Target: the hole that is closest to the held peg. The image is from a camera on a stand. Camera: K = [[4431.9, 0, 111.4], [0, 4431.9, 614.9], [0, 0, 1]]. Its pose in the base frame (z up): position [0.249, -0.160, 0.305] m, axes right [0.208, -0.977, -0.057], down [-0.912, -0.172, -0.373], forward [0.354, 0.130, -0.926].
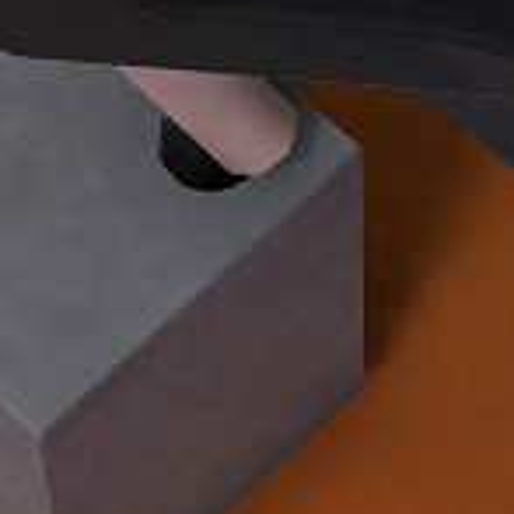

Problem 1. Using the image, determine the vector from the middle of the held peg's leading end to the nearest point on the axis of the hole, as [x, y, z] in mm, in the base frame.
[0.4, 3.3, 0.0]

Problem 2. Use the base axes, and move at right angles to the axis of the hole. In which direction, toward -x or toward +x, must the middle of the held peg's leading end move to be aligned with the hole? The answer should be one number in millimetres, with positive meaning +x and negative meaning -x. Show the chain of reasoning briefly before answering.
Move to the right ≈ -3.1 mm, along [0.26, -0.97, 0.00]
Move further from the camera ≈ 1.2 mm, along [0.97, 0.26, 0.00]
x: -3.1 × 0.26 + 1.2 × 0.97 = 0.4 mm
=> 0.4

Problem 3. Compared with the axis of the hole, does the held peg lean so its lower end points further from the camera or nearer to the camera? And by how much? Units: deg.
Nearer, 3°

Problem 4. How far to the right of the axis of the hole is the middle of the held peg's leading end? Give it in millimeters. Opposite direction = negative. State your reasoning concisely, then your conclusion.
Lower end at [256, 132], hole at [211, 142]
Gap along the axis ≈ 3.1 mm
Pushed straight in, it lands at [257, 154]
Its miss has a component of 45.3 px to the right
Scale that way ≈ 14.81 px/mm
Offset = 45.3 / 14.81 = 3.1 mm
=> 3.1

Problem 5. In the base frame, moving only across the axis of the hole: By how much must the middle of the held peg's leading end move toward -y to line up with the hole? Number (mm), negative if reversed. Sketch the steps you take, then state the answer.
Move to the right ≈ -3.1 mm, along [0.26, -0.97, 0.00]
Move further from the camera ≈ 1.2 mm, along [0.97, 0.26, 0.00]
y: -3.1 × -0.97 + 1.2 × 0.26 = 3.3 mm
=> -3.3

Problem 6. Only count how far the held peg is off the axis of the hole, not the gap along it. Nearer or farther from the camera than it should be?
nearer

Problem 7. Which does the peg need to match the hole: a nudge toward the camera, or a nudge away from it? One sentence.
It needs a nudge away from the camera.

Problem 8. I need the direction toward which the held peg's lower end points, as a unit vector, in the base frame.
[0.06, -0.43, -0.90]

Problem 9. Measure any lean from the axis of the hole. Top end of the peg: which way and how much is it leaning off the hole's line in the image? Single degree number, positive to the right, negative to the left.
-26°

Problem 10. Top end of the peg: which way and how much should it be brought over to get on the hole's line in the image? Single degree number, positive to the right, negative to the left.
26°

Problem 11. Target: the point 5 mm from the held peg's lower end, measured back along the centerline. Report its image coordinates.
[221, 99]

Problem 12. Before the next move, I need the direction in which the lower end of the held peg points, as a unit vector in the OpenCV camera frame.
[0.48, 0.35, 0.80]
